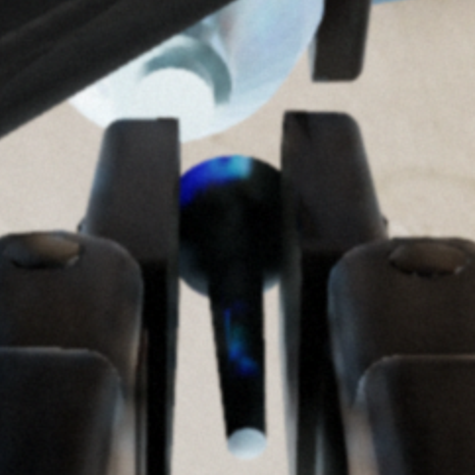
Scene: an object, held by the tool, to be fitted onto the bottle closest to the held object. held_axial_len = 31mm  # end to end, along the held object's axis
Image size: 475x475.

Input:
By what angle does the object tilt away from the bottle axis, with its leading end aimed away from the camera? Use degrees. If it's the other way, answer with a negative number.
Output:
-5

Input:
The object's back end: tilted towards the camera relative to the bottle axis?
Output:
No

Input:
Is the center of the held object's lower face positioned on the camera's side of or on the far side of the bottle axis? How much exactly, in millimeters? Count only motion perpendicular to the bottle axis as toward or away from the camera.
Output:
2 mm to the camera's side

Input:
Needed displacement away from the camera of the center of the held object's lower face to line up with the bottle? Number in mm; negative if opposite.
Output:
2

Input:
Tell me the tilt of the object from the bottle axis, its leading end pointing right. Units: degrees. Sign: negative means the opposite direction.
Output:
-1

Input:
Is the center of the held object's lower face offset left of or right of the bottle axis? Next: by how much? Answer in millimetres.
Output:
5 mm right

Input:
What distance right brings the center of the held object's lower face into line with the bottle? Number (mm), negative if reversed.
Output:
-5

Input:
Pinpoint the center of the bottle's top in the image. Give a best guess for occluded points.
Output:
(172, 106)

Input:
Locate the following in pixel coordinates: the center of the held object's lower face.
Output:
(230, 216)

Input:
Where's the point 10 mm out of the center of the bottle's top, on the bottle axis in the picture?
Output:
(172, 149)

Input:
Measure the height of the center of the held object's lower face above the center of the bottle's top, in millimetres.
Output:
27

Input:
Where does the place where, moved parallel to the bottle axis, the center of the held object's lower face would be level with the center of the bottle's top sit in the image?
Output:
(222, 89)
